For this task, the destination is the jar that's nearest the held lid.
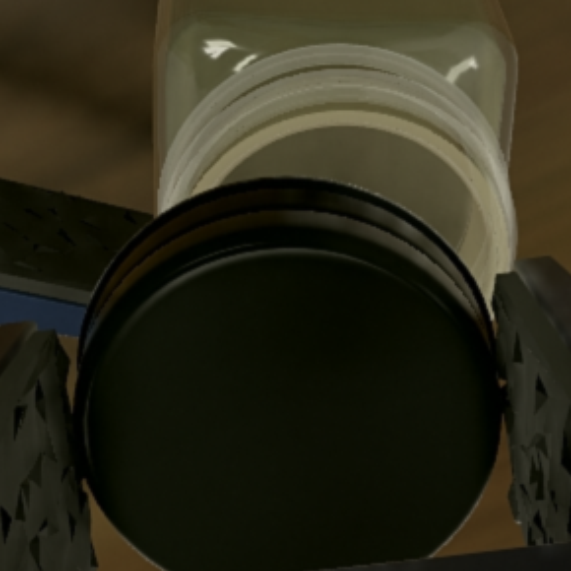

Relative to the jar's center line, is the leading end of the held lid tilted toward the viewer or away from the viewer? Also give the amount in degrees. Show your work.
Leading end at (287, 371)
10 mm back along its center line: (287, 419)
If it were straight, that would be at (290, 427)
The difference has a component of 8.1 px toward the viewer
At about 8.86 px/mm, that's 8.1 / 8.86 = 0.9 mm
Its tail end leans asin(0.9 / 10) = 5° that way, so its leading end points away from the viewer
Answer: 5° away
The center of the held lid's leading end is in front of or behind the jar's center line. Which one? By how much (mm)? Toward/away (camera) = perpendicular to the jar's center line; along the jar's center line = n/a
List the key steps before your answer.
Leading end at (287, 371), jar at (340, 267)
Gap along the axis ≈ 12.3 mm
Pushed straight on, it lands at (284, 309)
Its miss has a component of 36.8 px away from the viewer
Scale that way ≈ 8.39 px/mm
Offset = 36.8 / 8.39 = 4.4 mm
Answer: 4.4 mm behind
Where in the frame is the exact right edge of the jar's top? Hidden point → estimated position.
(513, 252)
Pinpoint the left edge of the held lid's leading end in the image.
(80, 387)
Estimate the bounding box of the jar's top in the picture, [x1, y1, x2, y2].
[168, 107, 512, 411]
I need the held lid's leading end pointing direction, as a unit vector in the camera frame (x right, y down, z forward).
[-0.01, -0.47, 0.88]
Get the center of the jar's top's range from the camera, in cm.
17.6 cm
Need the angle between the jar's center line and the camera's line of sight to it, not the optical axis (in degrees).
29
